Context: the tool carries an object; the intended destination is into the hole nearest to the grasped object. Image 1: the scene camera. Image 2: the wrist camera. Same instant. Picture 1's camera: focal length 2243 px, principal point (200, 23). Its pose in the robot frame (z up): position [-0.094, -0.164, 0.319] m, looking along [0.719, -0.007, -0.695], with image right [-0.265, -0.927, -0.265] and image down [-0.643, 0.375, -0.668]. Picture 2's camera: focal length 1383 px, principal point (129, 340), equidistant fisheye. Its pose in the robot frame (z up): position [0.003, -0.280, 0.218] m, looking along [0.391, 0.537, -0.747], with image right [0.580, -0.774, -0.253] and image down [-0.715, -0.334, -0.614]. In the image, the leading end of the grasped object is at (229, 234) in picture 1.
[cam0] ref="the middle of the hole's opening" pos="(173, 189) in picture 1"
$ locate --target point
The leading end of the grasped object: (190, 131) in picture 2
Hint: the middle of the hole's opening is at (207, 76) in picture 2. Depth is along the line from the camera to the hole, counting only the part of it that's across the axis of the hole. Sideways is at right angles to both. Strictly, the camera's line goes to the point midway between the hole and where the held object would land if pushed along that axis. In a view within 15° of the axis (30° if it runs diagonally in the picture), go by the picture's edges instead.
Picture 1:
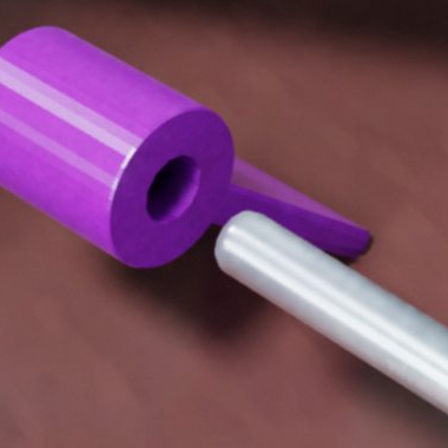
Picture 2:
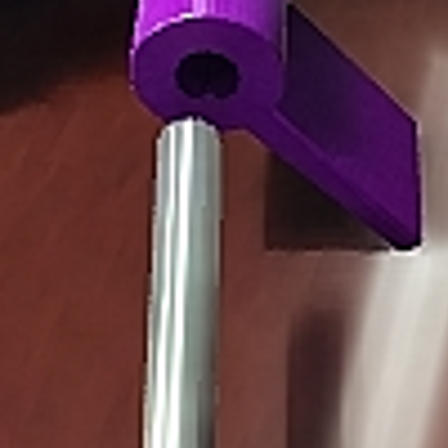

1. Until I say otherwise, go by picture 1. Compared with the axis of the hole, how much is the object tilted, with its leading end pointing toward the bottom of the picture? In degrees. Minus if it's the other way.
-1
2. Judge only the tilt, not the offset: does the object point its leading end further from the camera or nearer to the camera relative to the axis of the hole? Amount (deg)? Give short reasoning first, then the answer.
Leading end at (229, 234)
30 mm back along its center line: (392, 336)
If it were straight, that would be at (384, 326)
The difference has a component of 12.7 px further from the camera
At about 3.68 px/mm, that's 12.7 / 3.68 = 3.5 mm
Its tail end leans asin(3.5 / 30) = 7° that way, so its leading end points nearer to the camera
Final answer: nearer, 7 degrees
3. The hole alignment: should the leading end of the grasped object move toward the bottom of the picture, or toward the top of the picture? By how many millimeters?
up, 1.5 mm
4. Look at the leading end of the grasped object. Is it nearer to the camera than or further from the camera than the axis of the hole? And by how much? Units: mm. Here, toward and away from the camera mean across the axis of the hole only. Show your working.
Picture 1: leading end at (229, 234), hole at (173, 189)
Picture 2: leading end at (190, 131), hole at (207, 76)
Let g be the gap along the axis, d the offset away from picture 1's camera, and s the offset downward in picture 1
s ≈ 1.5 mm
In picture 1 it looks 10.2 mm out along the axis: 0.8 g + 0.59 d = 10.2
In picture 2 it looks -1.9 mm across the axis (right is positive): 0.64 d - 0.77 s = -1.9
Solving: g = 13.6 mm, d = -1.2 mm
Final answer: nearer, 1.2 mm
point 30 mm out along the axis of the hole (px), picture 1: (321, 276)
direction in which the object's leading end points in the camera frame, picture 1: [-0.74, -0.42, 0.52]
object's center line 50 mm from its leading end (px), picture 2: (181, 404)
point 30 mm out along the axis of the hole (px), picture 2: (194, 206)
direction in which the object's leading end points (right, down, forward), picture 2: [0.05, -0.85, 0.53]
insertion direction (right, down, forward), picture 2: [0.10, -0.79, 0.61]
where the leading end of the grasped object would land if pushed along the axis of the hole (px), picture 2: (196, 75)
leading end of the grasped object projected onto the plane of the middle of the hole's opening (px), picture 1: (164, 195)
